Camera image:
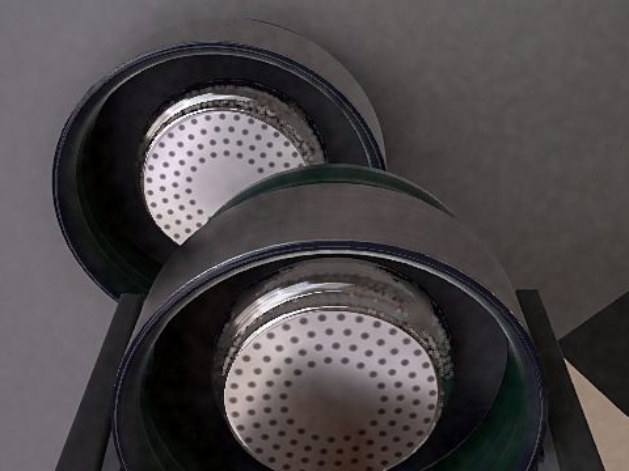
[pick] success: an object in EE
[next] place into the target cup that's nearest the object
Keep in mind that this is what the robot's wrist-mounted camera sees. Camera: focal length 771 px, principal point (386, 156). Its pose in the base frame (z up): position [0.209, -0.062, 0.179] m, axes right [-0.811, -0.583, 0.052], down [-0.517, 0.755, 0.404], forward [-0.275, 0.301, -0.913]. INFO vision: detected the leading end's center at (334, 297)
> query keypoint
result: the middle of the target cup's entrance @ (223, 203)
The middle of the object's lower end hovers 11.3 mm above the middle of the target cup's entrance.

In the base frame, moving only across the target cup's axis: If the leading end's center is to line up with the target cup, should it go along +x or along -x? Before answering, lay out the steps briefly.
Move right ≈ -24.7 mm, along [-0.90, -0.43, 0.00]
Move to the far side ≈ -11.7 mm, along [-0.43, 0.90, 0.00]
x: -24.7 × -0.9 + -11.7 × -0.43 = 27.3 mm
=> +x

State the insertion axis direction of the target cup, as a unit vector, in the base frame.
[0.00, 0.00, -1.00]

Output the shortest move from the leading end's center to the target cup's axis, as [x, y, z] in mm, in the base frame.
[27.3, 0.0, 0.0]

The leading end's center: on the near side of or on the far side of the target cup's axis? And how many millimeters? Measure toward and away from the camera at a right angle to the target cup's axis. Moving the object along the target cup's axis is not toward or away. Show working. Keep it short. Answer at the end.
Leading end at (334, 297), target cup at (223, 203)
Gap along the axis ≈ 11.3 mm
Pushed straight in, it lands at (334, 267)
Its miss has a component of 48.6 px to the far side
Scale that way ≈ 4.17 px/mm
Offset = 48.6 / 4.17 = 11.7 mm
=> 11.7 mm to the far side
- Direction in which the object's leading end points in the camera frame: [-0.06, -0.40, 0.92]
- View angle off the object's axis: 34°
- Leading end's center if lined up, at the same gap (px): (215, 231)
